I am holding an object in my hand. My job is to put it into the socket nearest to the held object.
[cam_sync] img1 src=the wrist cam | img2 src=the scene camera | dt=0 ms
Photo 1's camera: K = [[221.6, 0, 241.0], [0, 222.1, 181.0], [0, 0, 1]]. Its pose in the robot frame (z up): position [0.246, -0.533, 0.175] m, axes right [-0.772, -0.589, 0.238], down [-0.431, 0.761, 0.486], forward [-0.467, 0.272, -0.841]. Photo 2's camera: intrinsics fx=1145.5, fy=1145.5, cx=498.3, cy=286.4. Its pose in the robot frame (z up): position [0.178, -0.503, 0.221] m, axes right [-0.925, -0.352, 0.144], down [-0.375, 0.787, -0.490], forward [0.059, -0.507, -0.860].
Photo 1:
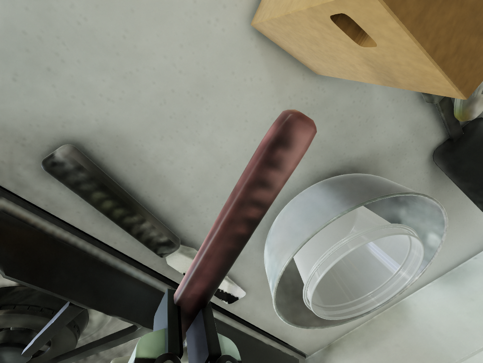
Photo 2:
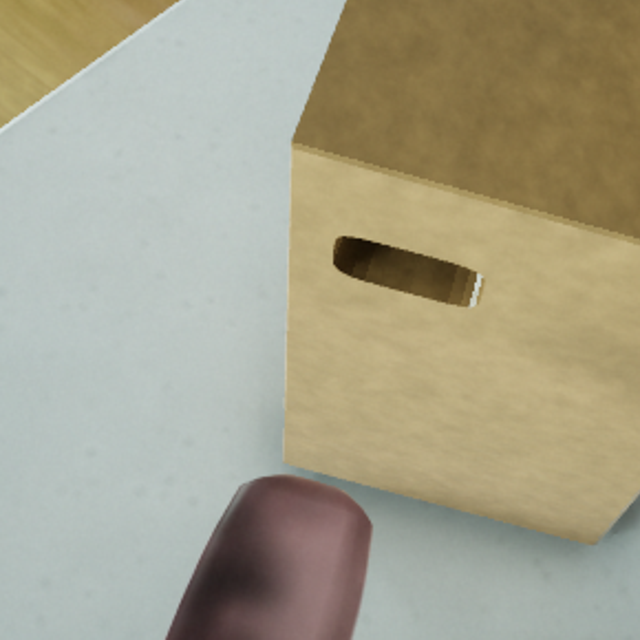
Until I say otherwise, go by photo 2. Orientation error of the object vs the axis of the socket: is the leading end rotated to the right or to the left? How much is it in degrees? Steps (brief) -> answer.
Leading end at (311, 488)
10 mm back along its center line: (285, 571)
If it were straight, that would be at (285, 571)
The difference has a component of 0.3 px to the left
At about 9.09 px/mm, that's 0.3 / 9.09 = 0.0 mm
Its back end leans asin(0.0 / 10) = 0° that way
Final answer: 0 degrees
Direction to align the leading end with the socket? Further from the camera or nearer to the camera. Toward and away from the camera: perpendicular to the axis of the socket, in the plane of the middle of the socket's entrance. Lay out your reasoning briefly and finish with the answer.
Photo 2: leading end at (311, 488), socket at (408, 272)
Photo 1: leading end at (303, 114), socket at (353, 31)
Let g be the gap along the axis, d the offset away from photo 2's camera, and s the offset to the right in photo 2
s ≈ -3.6 mm
In photo 2 it looks 27.0 mm out along the axis: 0.86 g + 0.5 d + 0.01 s = 27.0
In photo 1 it looks 0.1 mm across the axis (right is positive): -0.59 d + 0.81 s = 0.1
Solving: g = 34.4 mm, d = -5.1 mm
Final answer: Further
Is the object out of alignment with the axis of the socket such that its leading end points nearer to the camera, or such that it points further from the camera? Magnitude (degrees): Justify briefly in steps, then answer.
If it were straight, the object would be seen about 71° from end-on
It's seen about 71° from end-on
Its back end leans 71 - 71 = 0°
Final answer: 0 degrees
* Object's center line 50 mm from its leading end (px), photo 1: (245, 210)
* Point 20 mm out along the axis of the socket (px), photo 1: (322, 82)
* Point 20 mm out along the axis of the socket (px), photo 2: (368, 404)
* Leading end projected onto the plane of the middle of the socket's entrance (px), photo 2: (388, 245)
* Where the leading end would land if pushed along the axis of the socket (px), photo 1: (358, 25)
